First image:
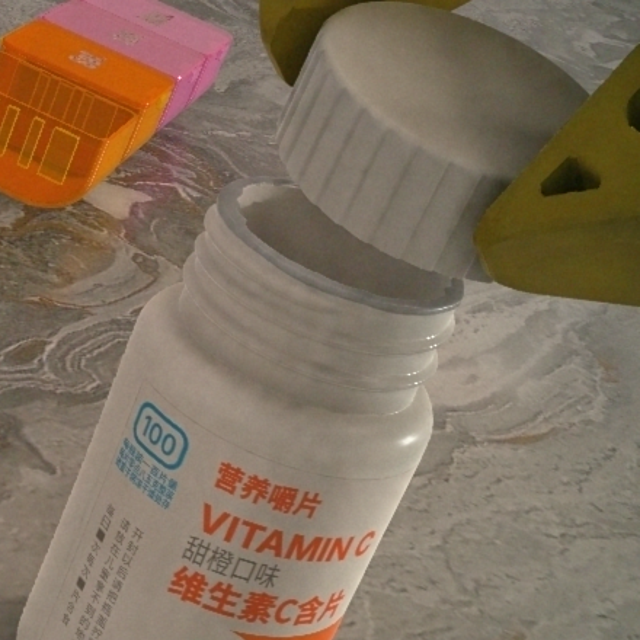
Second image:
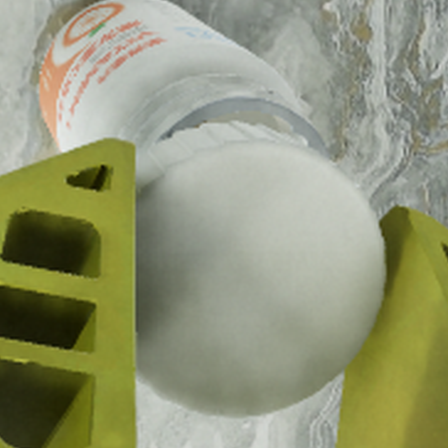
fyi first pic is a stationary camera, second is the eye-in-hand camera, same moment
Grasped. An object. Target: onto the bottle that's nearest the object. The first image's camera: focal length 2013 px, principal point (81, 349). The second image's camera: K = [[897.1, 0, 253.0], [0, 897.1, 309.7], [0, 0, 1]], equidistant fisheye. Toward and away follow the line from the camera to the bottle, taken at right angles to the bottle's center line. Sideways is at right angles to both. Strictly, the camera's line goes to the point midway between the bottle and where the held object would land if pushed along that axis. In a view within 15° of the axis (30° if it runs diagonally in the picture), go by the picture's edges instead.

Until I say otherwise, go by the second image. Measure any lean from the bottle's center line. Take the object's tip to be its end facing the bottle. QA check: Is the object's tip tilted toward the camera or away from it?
The tip is tilted 11° away from the camera.
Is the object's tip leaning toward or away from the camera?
It's leaning away from the camera.
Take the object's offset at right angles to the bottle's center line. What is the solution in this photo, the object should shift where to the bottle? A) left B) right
B
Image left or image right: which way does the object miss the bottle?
Image left
